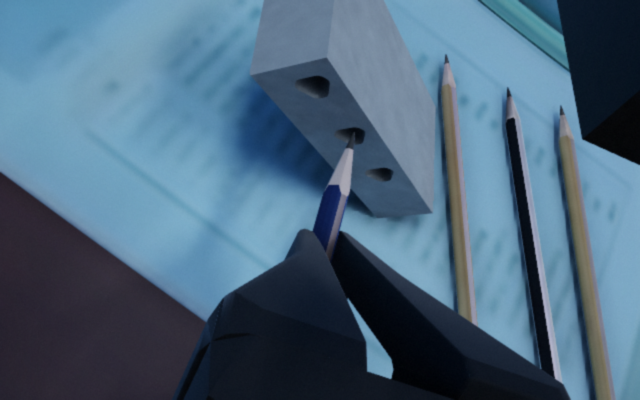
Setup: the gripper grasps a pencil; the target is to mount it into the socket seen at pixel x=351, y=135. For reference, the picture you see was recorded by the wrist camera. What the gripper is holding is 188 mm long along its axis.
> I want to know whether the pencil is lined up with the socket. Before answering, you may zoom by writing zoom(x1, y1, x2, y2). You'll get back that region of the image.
zoom(260, 70, 450, 260)
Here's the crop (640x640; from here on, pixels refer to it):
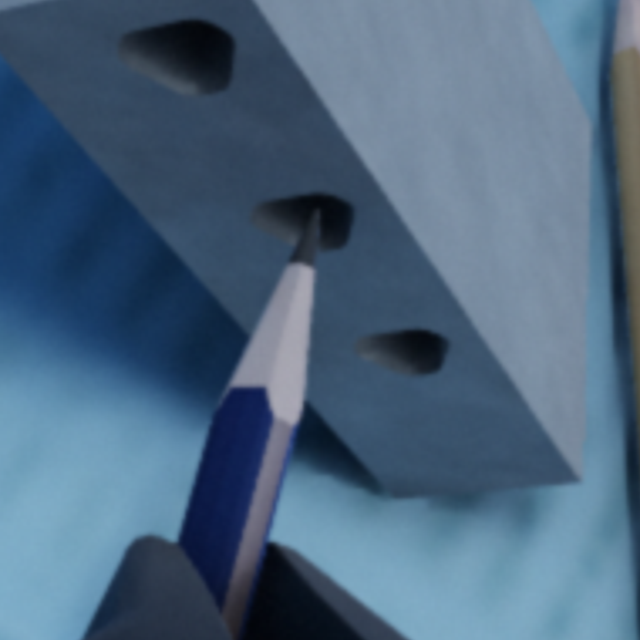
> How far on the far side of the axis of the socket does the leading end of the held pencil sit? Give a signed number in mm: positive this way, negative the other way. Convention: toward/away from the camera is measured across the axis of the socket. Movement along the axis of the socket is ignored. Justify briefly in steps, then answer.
Leading end at (317, 210), socket at (306, 221)
Gap along the axis ≈ 4.3 mm
Pushed straight in, it lands at (321, 166)
Its miss has a component of 56.1 px nearer to the camera
Scale that way ≈ 6.32 px/mm
Offset = 56.1 / 6.32 = 8.9 mm
Final answer: -8.9
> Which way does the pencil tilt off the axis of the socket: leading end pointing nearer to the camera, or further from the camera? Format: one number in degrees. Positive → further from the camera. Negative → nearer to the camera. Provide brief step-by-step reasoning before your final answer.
If it were straight, the pencil would be seen about 58° from end-on
It's seen about 59° from end-on
Its back end leans 59 - 58 = 1° further from the camera, so its leading end points nearer to the camera
Final answer: -1
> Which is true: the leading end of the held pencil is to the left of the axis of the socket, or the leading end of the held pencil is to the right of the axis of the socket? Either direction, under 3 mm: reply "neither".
neither
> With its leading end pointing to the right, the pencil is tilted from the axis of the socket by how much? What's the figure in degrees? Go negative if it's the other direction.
+8
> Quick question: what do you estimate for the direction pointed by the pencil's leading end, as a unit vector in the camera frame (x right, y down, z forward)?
[0.25, -0.88, 0.40]
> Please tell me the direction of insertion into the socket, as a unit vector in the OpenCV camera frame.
[0.11, -0.90, 0.42]
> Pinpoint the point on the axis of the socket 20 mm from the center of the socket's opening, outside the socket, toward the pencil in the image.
(286, 425)
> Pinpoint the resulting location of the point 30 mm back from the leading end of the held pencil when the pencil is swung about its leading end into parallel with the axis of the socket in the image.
(285, 543)
